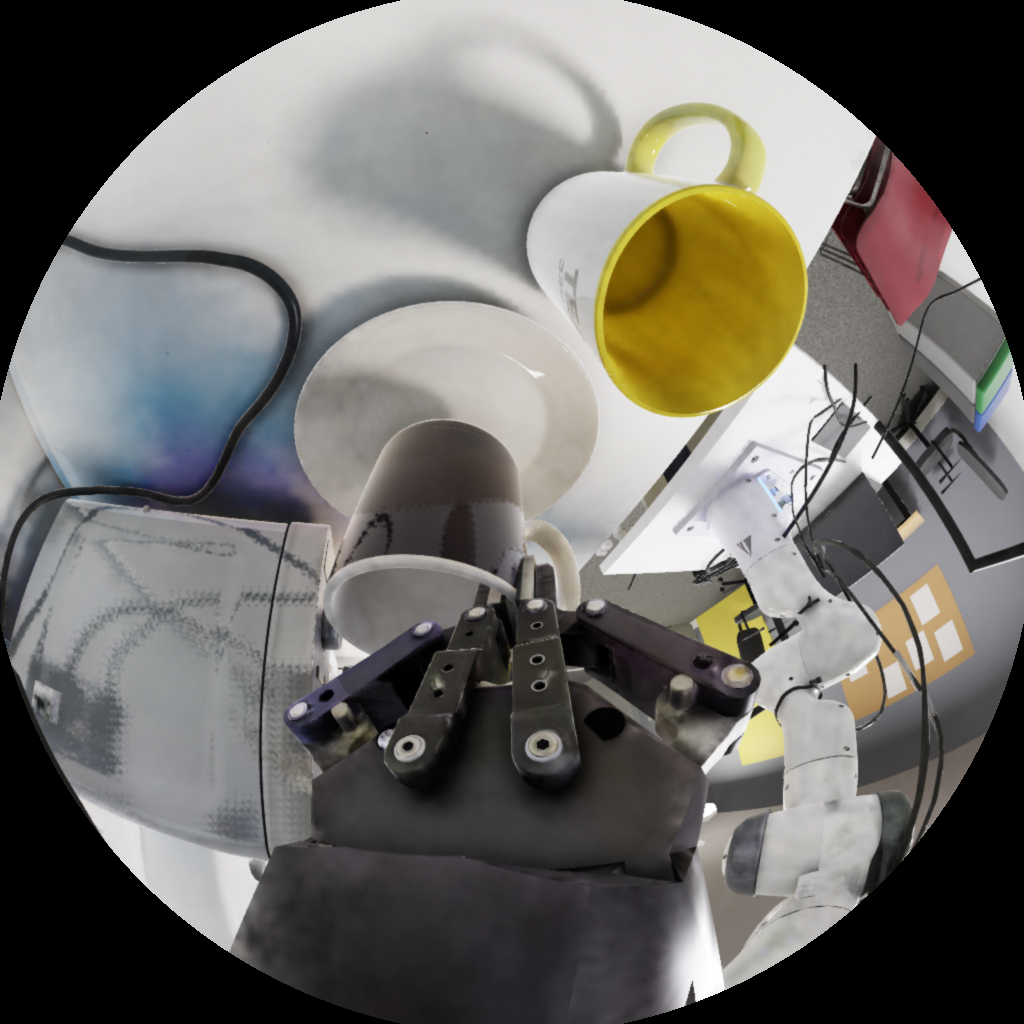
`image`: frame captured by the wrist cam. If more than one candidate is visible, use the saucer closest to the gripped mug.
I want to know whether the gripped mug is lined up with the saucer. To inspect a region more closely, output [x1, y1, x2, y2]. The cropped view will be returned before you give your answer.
[30, 220, 520, 710]
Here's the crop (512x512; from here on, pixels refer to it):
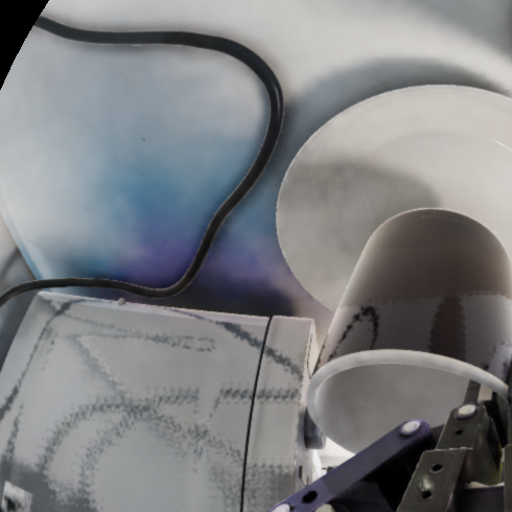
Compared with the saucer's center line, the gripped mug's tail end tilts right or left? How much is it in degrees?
left, 8°
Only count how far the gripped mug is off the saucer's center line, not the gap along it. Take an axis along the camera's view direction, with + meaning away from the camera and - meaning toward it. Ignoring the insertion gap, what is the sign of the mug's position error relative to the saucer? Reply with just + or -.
+
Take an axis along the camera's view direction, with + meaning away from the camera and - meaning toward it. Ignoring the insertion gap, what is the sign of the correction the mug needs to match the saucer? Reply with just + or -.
-
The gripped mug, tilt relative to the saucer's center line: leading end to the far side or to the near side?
far side
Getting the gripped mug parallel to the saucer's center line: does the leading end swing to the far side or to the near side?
near side
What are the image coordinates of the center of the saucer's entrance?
(437, 244)
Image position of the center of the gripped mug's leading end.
(436, 272)
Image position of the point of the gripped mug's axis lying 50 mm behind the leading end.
(425, 334)
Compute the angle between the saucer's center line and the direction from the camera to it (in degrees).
42°
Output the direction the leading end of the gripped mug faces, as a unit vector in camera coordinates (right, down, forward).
[-0.03, -0.66, 0.75]
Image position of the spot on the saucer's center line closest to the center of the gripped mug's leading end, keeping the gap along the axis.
(438, 259)
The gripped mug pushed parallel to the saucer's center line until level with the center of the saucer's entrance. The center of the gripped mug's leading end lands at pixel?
(435, 257)
